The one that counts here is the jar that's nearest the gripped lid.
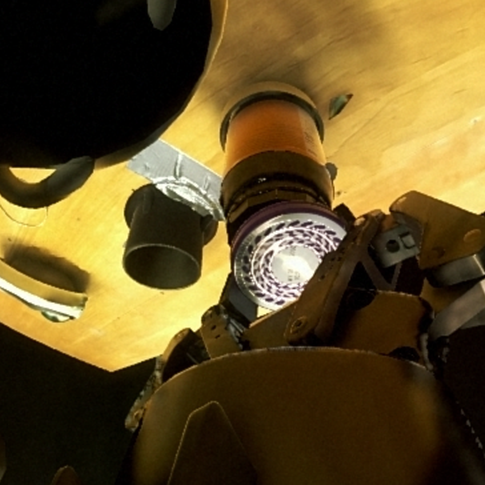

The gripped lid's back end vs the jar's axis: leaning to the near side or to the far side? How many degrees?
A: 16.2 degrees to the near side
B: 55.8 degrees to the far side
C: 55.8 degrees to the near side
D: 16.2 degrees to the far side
A
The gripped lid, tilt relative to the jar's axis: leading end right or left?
Left
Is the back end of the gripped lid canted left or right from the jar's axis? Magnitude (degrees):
3.9 degrees right
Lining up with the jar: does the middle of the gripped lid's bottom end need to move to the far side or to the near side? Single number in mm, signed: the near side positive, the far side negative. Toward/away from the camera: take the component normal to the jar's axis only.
-1.1
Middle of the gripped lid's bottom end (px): (293, 256)
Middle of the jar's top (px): (280, 238)
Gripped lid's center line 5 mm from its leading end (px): (294, 262)
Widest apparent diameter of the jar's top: 105 px
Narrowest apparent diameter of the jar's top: 70 px
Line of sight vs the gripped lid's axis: 36.4 degrees
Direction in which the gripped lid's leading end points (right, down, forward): [-0.15, -0.52, 0.84]
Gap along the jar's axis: 14.5 mm
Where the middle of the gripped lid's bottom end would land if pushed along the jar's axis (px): (290, 236)
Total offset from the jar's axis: 5.9 mm
